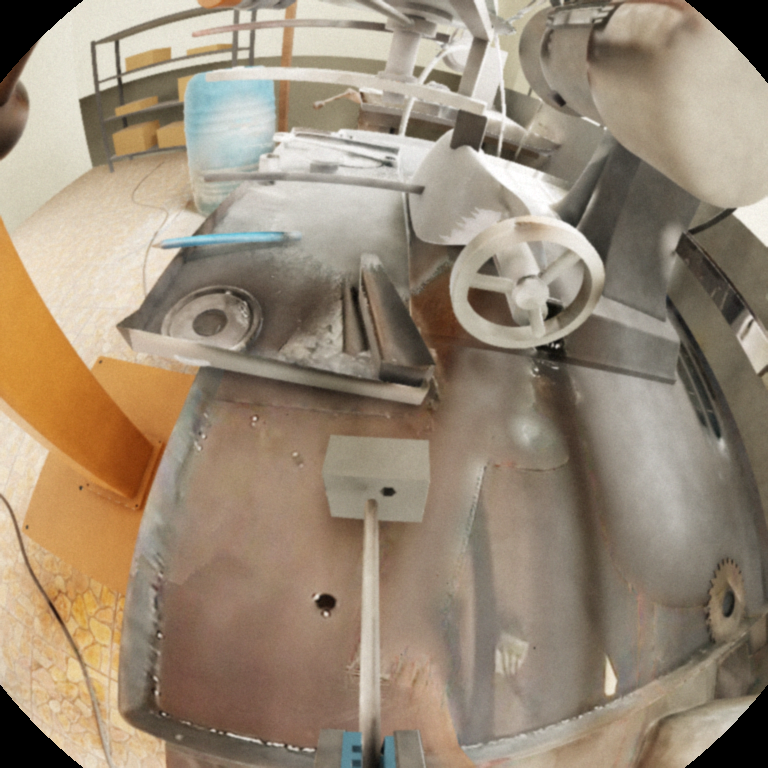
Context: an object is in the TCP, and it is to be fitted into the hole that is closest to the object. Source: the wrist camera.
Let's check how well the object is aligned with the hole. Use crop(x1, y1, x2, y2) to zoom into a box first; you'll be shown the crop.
crop(320, 470, 440, 590)
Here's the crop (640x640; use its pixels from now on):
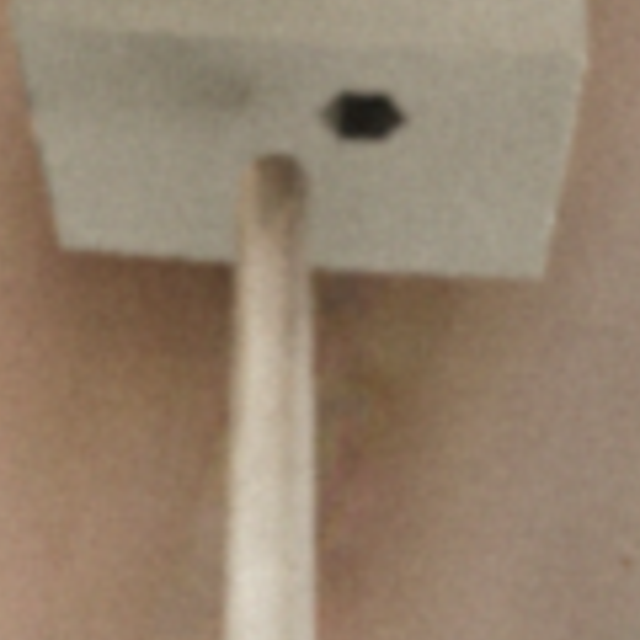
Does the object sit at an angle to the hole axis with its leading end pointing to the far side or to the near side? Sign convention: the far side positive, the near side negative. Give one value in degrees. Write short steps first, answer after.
If it were straight, the object would be seen about 59° from end-on
It's seen about 47° from end-on
Its rear end leans 59 - 47 = 12° to the near side, so its leading end points to the far side
=> 12
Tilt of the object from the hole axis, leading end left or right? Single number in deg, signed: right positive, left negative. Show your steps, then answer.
Leading end at [274, 177]
30 mm back along its center line: [270, 500]
If it were straight, that would be at [236, 535]
The difference has a component of 31.9 px right
At about 15.02 px/mm, that's 31.9 / 15.02 = 2.1 mm
Its rear end leans asin(2.1 / 30) = 4° that way, so its leading end points left
=> -4
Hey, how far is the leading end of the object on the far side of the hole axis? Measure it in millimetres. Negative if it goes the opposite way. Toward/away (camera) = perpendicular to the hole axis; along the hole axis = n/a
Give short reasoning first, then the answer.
Leading end at [274, 177], hole at [362, 116]
Gap along the axis ≈ 8.6 mm
Pushed straight in, it lands at [283, 88]
Its miss has a component of 22.0 px to the near side
Scale that way ≈ 6.8 px/mm
Offset = 22.0 / 6.8 = 3.2 mm
=> -3.2
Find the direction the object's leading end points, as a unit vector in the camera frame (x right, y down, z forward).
[-0.02, -0.45, 0.89]
